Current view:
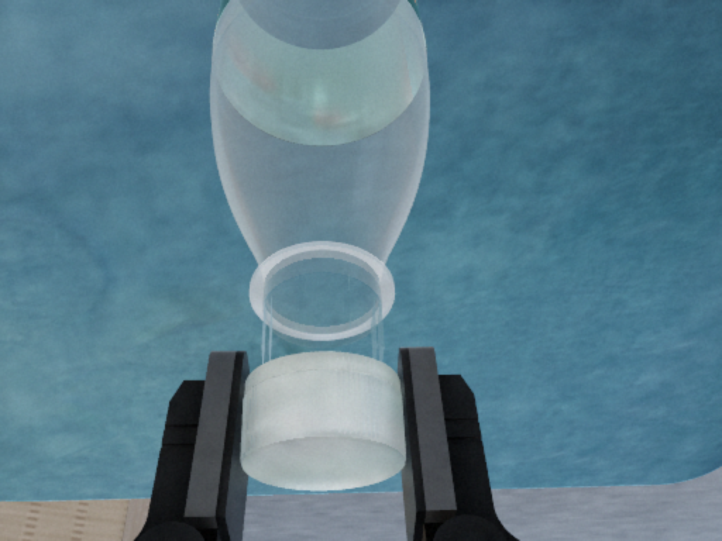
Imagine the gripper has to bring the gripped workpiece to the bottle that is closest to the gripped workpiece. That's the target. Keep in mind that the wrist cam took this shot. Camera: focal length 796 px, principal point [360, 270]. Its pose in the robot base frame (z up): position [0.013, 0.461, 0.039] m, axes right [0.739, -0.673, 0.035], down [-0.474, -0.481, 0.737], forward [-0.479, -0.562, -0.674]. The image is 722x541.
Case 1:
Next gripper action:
Tilt the gripped workpiece's rear end 10° nearer to the camera, pivoting on its leading end. Shift the gripped workpiece 1.8 mm nearer to the camera. Then slide it straight on.
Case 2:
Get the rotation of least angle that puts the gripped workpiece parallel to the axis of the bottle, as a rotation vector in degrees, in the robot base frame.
[-8, 7, 0]
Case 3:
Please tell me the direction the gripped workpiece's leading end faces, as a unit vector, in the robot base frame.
[0.12, 0.13, -0.98]
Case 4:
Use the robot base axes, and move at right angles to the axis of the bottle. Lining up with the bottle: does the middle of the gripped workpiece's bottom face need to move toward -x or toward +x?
+x
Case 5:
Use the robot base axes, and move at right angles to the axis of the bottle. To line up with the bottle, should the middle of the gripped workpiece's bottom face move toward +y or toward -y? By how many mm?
1.3 mm +y
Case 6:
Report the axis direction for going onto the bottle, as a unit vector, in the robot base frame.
[0.00, 0.00, -1.00]
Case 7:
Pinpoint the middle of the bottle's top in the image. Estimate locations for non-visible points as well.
[322, 361]
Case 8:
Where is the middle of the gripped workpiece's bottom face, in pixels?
[322, 385]
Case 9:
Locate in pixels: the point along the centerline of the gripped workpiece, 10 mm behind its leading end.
[323, 433]
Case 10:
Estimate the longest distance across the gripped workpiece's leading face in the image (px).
155
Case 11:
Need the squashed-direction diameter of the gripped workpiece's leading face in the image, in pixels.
64
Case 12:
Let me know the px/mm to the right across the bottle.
5.0
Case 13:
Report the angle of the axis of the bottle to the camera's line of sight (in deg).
54
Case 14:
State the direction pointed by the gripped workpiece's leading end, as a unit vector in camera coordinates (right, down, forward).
[-0.03, -0.84, 0.53]
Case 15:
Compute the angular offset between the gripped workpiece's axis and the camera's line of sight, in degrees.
66
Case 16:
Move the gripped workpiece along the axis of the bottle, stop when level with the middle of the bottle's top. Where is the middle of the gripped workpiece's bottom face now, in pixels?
[322, 366]
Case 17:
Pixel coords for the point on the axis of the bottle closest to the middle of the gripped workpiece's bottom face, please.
[322, 380]
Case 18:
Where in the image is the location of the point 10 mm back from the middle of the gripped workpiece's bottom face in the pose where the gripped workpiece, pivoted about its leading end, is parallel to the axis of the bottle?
[323, 429]
